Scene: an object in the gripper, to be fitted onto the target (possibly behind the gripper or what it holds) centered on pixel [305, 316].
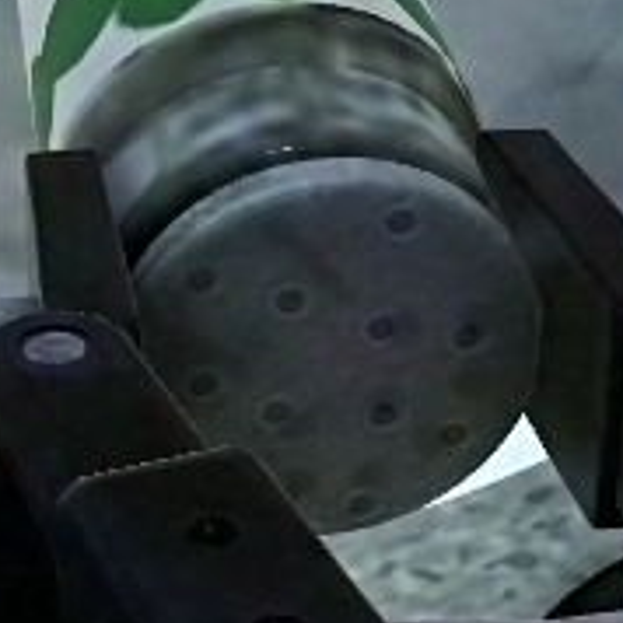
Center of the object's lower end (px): (318, 338)
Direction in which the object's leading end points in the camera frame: [-0.08, -0.44, 0.89]
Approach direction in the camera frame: [-0.09, -0.54, 0.84]
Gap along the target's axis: 5.1 mm
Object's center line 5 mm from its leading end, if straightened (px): (330, 376)
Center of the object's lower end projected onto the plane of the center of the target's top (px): (306, 300)
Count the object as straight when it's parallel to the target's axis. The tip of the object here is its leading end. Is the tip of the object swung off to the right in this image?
No.
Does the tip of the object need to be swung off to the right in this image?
Yes.
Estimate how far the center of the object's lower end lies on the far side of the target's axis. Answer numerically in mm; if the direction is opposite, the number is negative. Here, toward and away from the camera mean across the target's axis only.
-2.0
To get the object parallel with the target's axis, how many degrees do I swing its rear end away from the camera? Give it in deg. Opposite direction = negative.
6
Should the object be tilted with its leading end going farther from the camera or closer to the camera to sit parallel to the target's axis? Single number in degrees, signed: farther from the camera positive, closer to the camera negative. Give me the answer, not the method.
-6
